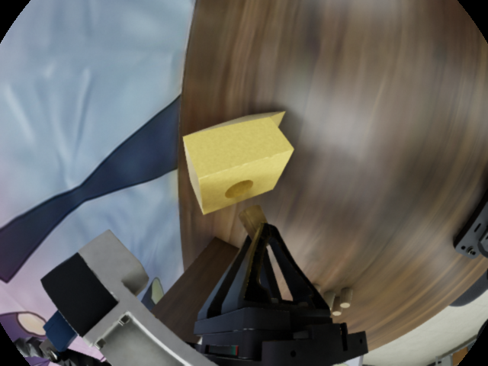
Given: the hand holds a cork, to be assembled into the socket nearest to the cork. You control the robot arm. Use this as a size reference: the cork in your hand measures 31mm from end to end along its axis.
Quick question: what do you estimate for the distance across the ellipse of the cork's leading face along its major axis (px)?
25
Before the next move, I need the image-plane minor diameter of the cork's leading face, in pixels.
9
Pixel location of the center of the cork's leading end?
[249, 211]
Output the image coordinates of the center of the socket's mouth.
[239, 189]
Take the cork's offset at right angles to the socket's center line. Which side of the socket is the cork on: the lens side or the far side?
the far side
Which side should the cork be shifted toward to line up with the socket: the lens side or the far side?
the lens side
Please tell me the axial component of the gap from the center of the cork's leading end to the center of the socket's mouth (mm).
13.5
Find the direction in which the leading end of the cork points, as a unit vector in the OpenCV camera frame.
[-0.41, -0.77, 0.48]
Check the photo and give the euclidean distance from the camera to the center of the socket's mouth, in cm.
14.6 cm
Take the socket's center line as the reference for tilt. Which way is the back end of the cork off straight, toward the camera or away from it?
Toward the camera, by 5°.
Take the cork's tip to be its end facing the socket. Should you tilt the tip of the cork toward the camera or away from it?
toward
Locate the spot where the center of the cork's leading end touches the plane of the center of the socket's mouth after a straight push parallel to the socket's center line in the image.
[242, 198]
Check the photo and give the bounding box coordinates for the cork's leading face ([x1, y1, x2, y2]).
[237, 204, 260, 218]
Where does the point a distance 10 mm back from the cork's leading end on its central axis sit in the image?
[254, 222]
